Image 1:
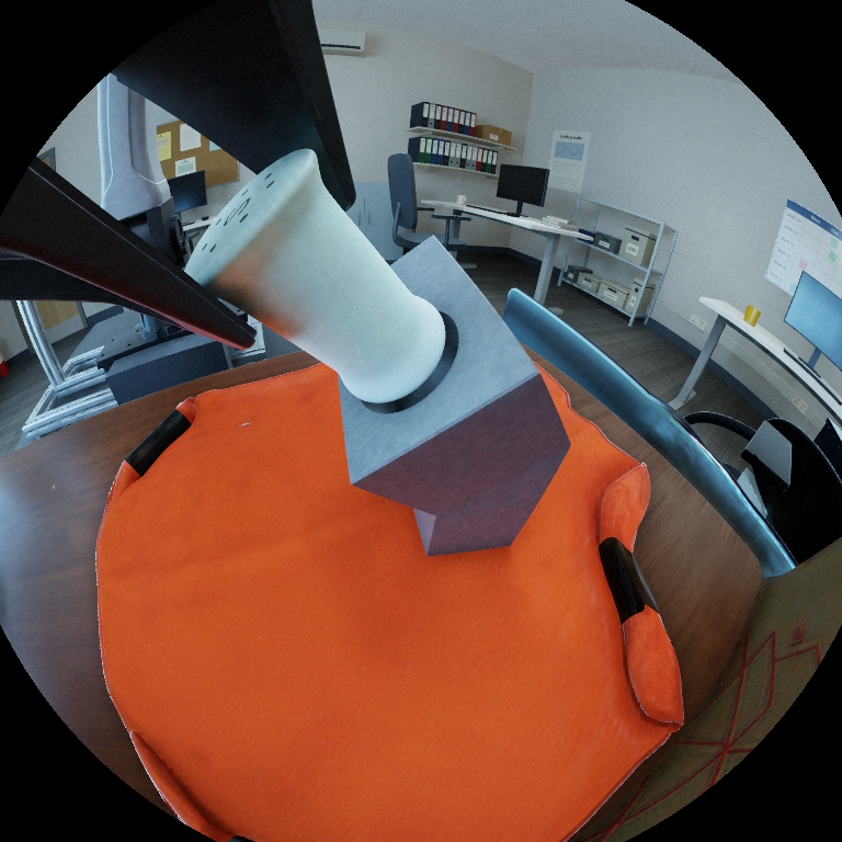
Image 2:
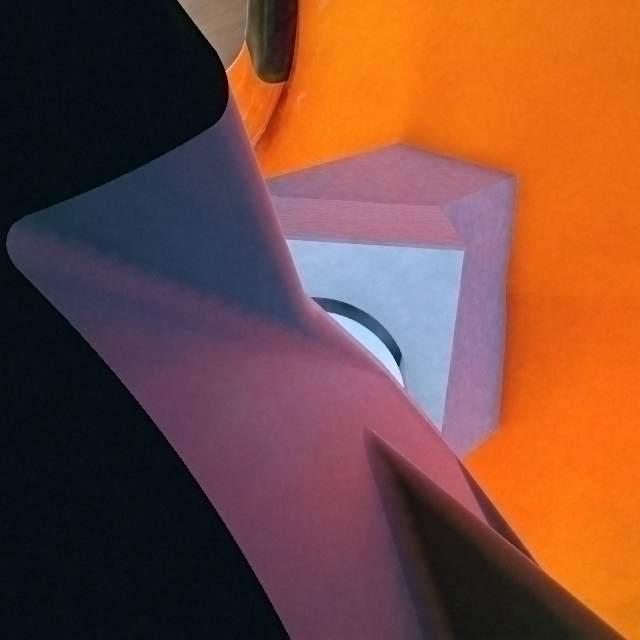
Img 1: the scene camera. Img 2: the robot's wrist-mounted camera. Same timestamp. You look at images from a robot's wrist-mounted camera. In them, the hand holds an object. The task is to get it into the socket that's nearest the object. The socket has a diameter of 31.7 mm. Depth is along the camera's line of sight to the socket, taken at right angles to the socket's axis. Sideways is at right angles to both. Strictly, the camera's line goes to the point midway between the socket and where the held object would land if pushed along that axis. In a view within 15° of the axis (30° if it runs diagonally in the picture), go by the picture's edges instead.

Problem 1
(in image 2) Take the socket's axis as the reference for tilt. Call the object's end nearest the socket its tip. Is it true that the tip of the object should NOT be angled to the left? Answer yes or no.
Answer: no

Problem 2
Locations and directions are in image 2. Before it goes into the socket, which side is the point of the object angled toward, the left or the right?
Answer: It's angled toward the right.

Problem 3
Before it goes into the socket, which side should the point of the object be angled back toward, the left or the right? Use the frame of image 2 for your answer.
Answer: It should be angled back toward the left.

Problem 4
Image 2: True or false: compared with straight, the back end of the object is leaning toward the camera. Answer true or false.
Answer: true
